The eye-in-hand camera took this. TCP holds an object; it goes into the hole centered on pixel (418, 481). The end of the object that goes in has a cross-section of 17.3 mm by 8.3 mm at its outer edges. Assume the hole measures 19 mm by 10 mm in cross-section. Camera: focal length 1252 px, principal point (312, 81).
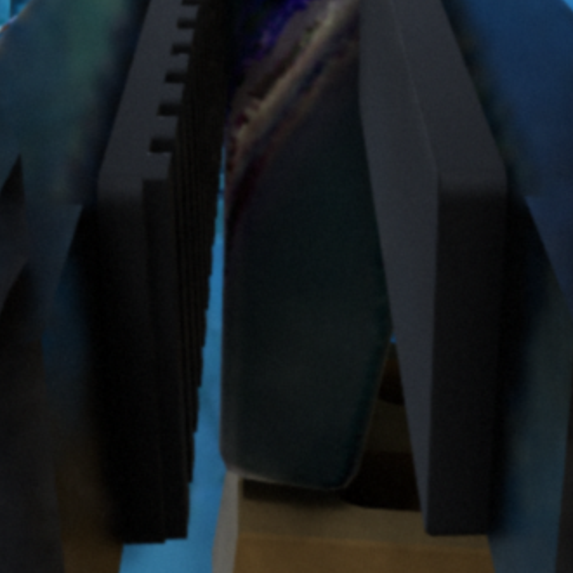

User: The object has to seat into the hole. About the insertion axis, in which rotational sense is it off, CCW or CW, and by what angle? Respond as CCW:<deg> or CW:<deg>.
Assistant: CW:3
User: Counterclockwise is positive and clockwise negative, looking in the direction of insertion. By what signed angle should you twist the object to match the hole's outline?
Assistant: +3°
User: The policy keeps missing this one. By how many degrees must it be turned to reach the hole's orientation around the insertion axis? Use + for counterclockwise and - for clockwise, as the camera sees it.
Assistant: 3°
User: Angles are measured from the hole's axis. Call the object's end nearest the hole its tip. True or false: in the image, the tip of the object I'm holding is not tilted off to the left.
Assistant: True
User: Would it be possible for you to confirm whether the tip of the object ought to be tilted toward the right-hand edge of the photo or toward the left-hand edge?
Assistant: It ought to be tilted toward the left-hand edge.
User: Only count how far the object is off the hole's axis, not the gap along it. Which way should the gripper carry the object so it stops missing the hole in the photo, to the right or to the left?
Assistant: It should carry it to the right.
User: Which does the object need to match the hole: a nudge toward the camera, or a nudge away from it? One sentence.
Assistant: It needs a nudge away from the camera.
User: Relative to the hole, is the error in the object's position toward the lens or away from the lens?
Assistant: Toward the lens
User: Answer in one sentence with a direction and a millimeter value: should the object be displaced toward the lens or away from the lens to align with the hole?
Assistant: It should be displaced 6 mm away from the lens.
